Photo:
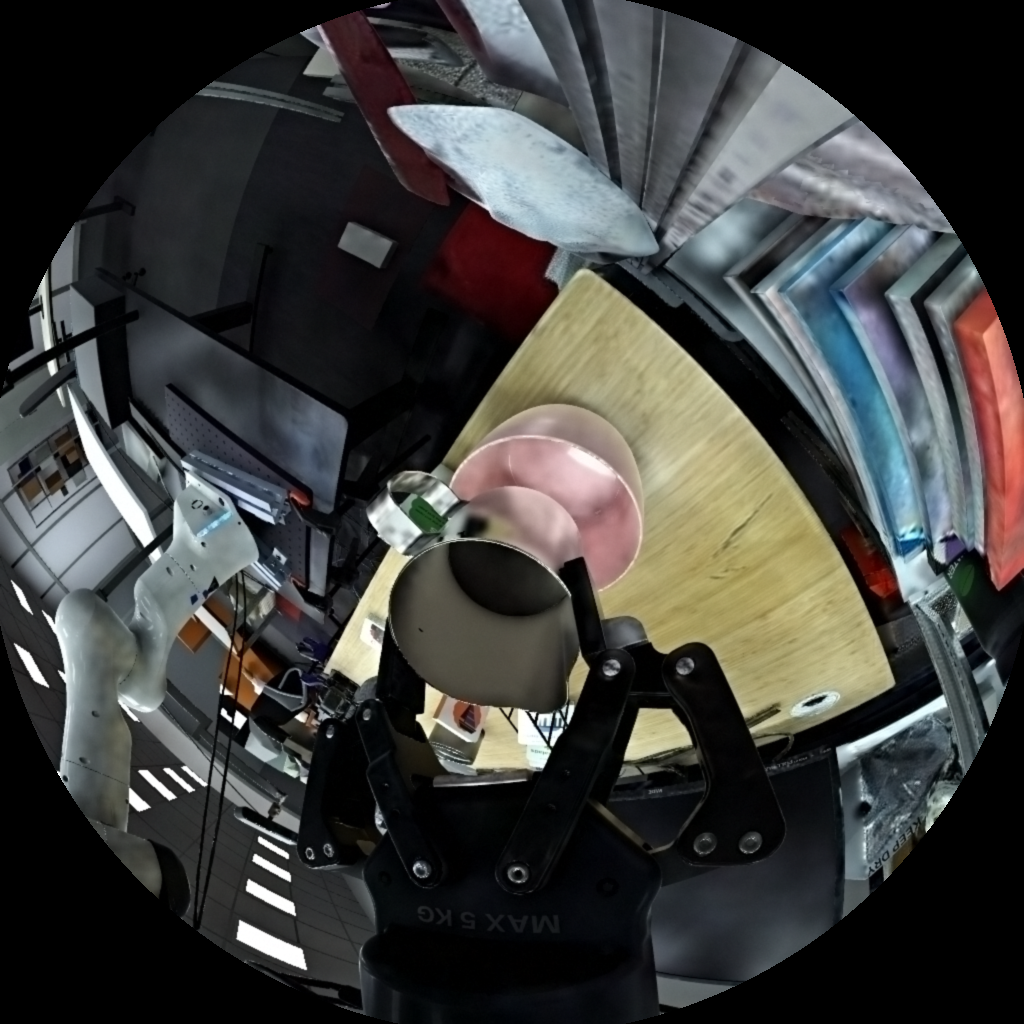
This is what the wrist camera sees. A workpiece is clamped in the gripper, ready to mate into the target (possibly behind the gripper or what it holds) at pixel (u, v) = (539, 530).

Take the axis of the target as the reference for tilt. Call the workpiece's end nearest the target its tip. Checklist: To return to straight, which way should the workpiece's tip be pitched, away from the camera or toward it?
The tip should be pitched 25° toward the camera.

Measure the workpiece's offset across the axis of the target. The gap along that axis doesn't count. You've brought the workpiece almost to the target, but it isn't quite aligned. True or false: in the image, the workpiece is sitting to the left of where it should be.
True
